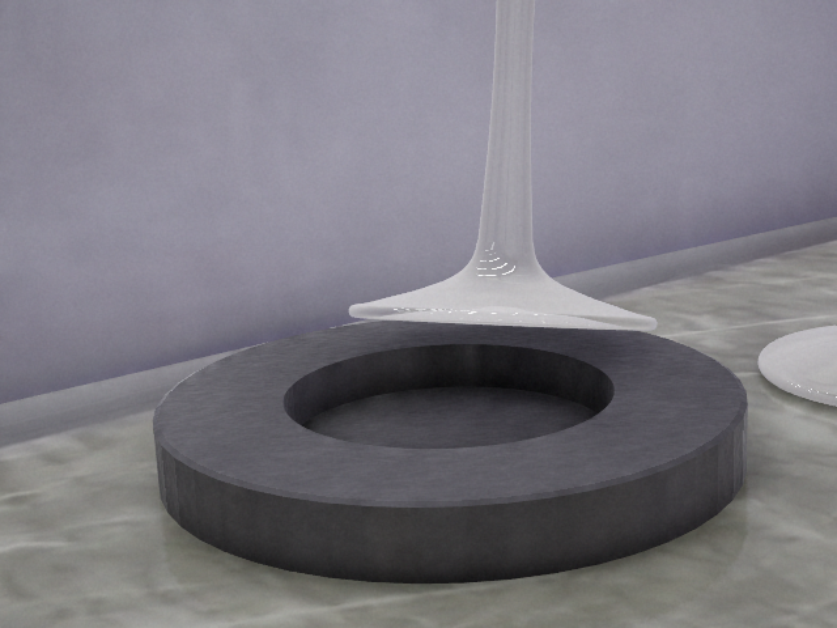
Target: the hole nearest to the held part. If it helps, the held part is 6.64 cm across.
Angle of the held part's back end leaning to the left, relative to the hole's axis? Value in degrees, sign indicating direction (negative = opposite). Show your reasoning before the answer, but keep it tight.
Lower end at [501, 324]
50 mm back along its center line: [512, 93]
If it were straight, that would be at [494, 92]
The difference has a component of 19.4 px to the right
At about 4.73 px/mm, that's 19.4 / 4.73 = 4.1 mm
Its back end leans asin(4.1 / 50) = 5° that way, so its lower end points to the left
=> -5
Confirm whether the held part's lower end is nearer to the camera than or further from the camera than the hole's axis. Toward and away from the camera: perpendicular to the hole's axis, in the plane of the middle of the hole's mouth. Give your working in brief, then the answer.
Lower end at [501, 324], hole at [448, 390]
Gap along the axis ≈ 8.7 mm
Pushed straight in, it lands at [502, 362]
Its miss has a component of 26.4 px further from the camera
Scale that way ≈ 1.43 px/mm
Offset = 26.4 / 1.43 = 18.5 mm
=> Further
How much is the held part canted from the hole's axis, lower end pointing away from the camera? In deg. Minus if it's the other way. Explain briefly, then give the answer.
If it were straight, the held part would be seen about 74° from end-on
It's seen about 89° from end-on
Its back end leans 89 - 74 = 15° further from the camera, so its lower end points nearer to the camera
=> -15
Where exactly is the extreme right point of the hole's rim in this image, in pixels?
[613, 385]
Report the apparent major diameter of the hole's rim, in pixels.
331
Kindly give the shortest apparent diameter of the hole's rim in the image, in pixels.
103
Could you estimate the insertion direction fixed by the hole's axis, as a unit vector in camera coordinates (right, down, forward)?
[0.04, 0.96, 0.26]
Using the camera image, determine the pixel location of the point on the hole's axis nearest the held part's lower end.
[446, 350]
